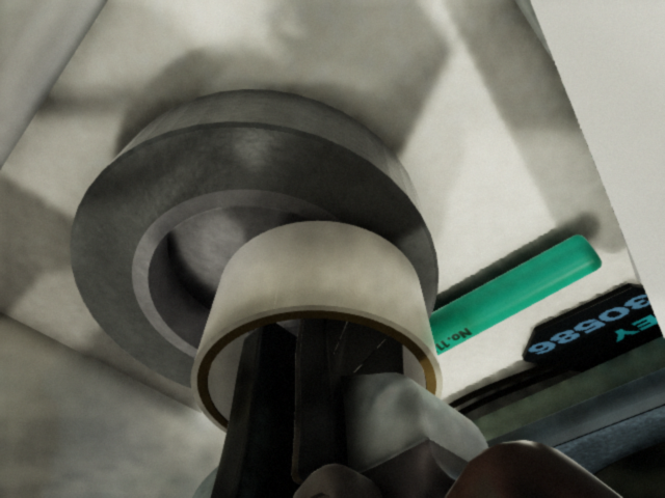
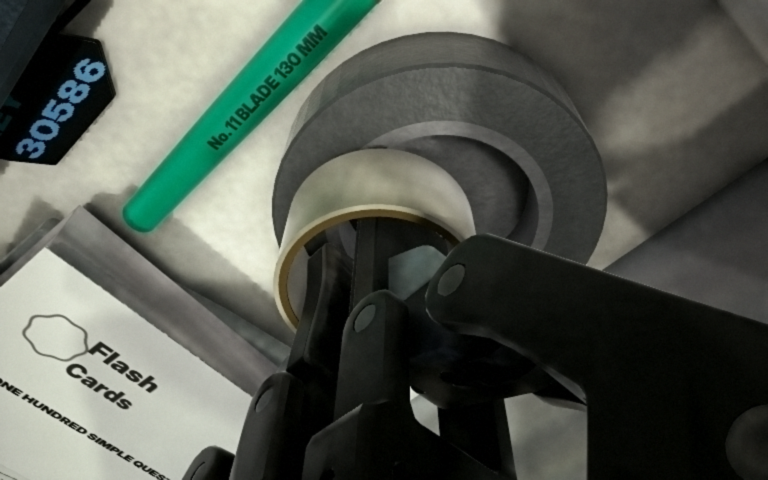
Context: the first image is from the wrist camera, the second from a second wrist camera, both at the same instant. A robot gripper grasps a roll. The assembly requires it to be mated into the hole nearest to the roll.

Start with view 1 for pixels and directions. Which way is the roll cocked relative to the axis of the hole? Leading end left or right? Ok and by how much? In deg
0°
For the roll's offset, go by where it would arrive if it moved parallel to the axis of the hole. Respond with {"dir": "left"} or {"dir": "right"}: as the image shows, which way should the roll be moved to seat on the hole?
{"dir": "left"}
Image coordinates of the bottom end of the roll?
[320, 304]
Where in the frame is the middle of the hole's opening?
[258, 297]
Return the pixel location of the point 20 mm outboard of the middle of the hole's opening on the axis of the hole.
[244, 370]
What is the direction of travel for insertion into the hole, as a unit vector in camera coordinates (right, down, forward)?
[0.00, -0.59, 0.81]
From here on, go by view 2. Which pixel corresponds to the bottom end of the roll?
[380, 231]
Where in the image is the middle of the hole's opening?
[437, 224]
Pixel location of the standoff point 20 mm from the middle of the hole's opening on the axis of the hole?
[442, 277]
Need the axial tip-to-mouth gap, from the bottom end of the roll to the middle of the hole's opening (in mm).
2.1 mm
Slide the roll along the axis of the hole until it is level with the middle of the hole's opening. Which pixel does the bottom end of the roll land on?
[380, 226]
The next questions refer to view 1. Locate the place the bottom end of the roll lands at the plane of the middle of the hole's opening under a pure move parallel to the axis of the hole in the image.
[320, 298]
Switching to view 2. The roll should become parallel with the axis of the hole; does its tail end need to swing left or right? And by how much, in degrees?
0°
